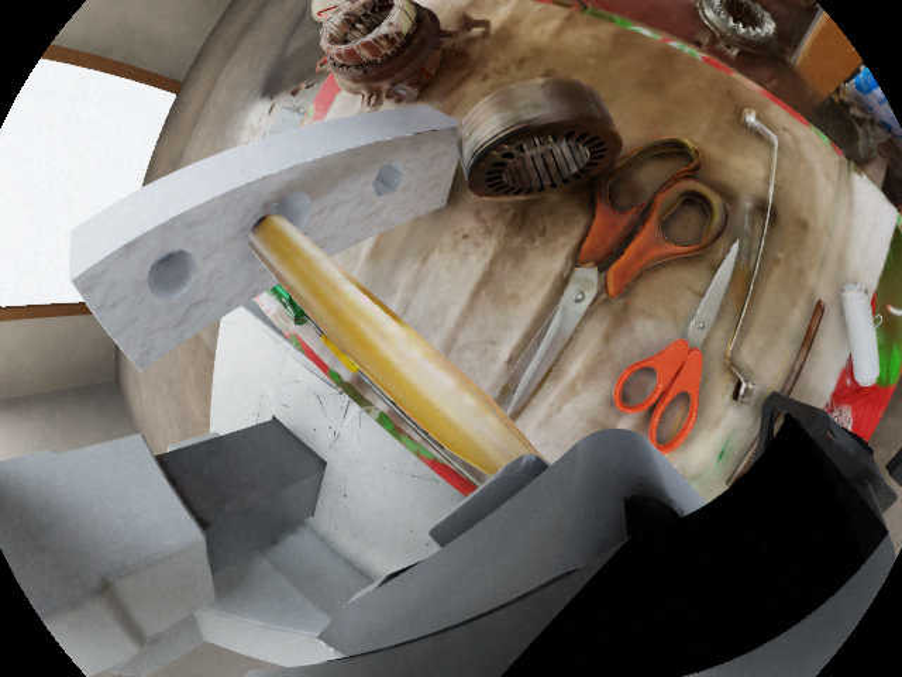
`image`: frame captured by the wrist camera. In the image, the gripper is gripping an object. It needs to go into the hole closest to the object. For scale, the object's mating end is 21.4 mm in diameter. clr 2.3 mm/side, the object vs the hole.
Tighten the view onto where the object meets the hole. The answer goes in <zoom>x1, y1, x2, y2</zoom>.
<zoom>190, 120, 420, 350</zoom>
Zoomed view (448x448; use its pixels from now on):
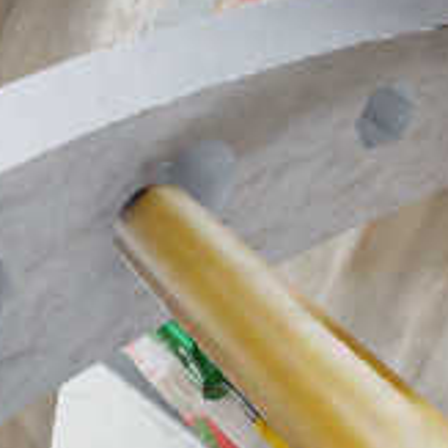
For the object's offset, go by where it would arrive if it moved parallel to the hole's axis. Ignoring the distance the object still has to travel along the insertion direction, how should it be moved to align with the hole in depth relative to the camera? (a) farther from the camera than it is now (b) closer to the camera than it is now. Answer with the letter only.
a
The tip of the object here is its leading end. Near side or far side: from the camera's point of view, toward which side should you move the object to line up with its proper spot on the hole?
Far side
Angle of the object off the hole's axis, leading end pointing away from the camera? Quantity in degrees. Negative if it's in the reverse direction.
-1
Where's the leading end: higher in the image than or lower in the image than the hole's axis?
Lower
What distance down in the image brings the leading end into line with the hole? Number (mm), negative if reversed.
-13.8
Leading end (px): (147, 217)
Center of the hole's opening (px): (196, 186)
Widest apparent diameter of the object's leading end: 82 px
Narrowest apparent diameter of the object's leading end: 57 px
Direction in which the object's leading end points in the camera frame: [-0.73, -0.64, 0.23]
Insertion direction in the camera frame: [-0.72, -0.65, 0.25]
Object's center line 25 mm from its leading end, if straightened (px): (197, 273)
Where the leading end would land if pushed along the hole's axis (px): (129, 197)
